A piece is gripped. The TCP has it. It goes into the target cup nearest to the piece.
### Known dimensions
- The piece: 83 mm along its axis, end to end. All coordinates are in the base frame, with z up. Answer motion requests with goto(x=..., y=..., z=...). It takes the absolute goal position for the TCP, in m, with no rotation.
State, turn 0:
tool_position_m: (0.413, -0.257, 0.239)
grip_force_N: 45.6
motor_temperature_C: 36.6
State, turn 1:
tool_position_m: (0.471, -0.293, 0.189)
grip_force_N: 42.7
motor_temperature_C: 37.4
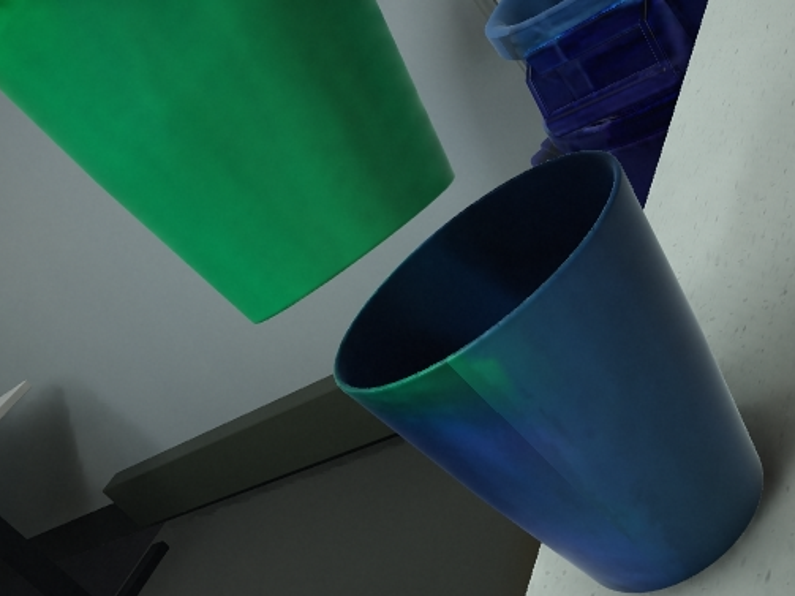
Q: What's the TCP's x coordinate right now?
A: 0.471 m

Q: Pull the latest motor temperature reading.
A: 37.4 C

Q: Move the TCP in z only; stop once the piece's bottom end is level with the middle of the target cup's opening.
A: goto(x=0.471, y=-0.293, z=0.167)
